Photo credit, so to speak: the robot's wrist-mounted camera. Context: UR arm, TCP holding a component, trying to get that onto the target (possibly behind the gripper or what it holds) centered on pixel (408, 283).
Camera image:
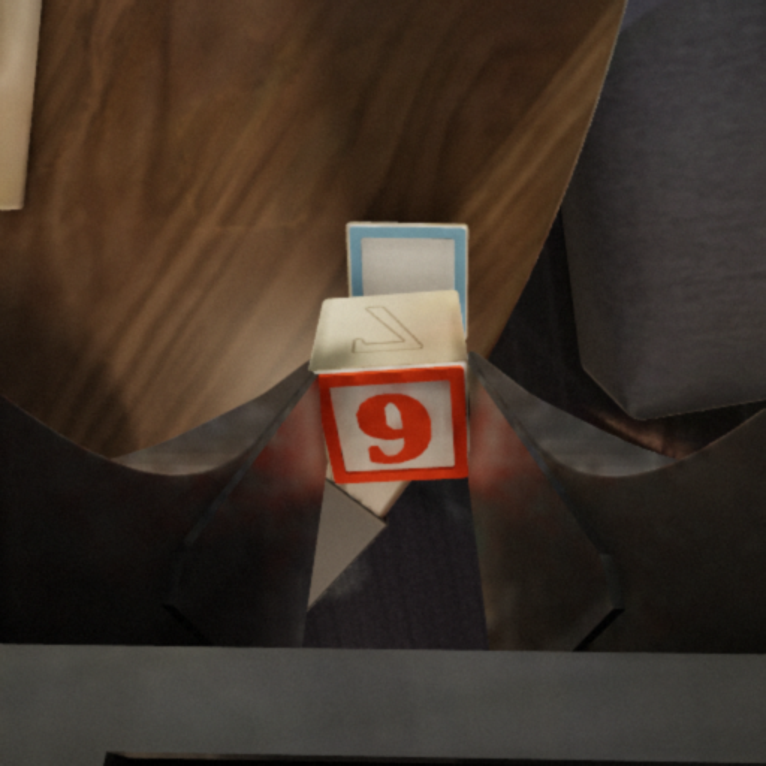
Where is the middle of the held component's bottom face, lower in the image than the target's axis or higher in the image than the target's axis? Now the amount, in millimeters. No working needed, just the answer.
13.1 mm lower
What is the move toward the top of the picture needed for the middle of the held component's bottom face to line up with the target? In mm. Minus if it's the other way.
13.1
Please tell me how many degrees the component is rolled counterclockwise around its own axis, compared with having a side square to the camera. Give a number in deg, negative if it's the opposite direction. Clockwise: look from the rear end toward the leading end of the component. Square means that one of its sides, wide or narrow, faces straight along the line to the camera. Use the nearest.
6.4
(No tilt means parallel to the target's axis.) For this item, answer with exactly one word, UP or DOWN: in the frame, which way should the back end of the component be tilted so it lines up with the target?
UP
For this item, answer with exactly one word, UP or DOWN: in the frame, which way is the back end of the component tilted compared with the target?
DOWN
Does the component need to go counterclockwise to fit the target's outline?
No
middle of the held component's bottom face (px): [396, 349]
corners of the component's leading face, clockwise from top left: [322, 297], [457, 286], [462, 395], [342, 403]
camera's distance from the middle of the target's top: 16.4 cm
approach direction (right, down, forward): [0.02, -0.28, 0.96]
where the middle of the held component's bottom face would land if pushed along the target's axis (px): [396, 335]
